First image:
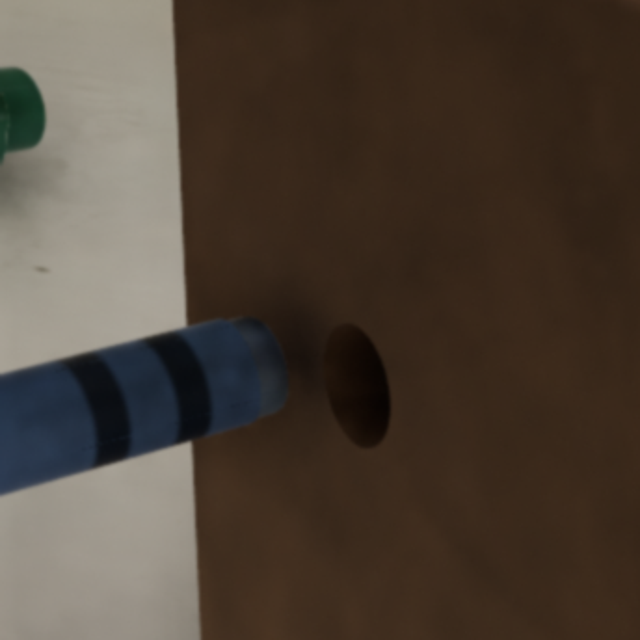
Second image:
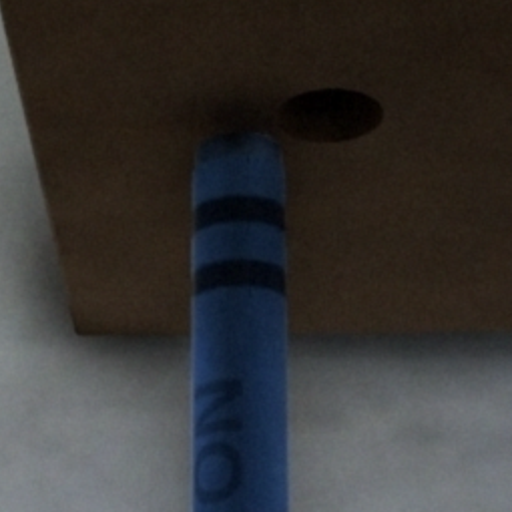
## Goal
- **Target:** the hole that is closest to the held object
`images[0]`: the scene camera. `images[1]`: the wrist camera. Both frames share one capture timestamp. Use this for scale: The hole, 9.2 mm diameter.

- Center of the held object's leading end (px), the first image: [265, 362]
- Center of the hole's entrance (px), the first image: [356, 386]
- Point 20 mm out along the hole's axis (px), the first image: [75, 445]
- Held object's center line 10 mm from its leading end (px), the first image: [131, 399]
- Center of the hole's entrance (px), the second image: [329, 116]
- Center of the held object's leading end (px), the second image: [238, 147]
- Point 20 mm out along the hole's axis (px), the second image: [330, 327]
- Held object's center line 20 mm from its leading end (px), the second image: [239, 365]
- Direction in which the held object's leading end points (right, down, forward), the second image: [0.04, -0.96, 0.29]
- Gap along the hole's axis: 3 mm
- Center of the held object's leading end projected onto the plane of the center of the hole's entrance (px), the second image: [238, 118]
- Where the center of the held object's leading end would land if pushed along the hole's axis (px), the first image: [302, 355]
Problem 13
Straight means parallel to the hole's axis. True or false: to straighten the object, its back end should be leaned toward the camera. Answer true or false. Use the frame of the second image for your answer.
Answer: true
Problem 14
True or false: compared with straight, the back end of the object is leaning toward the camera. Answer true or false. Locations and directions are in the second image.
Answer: false
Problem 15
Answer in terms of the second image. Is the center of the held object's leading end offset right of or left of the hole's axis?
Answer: Left
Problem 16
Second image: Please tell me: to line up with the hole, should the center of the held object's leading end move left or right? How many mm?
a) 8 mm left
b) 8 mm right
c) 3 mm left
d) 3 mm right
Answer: b
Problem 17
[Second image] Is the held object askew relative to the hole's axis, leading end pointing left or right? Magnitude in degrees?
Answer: 1 deg left
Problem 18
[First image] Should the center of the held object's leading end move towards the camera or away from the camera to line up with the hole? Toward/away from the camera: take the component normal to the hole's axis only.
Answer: Towards
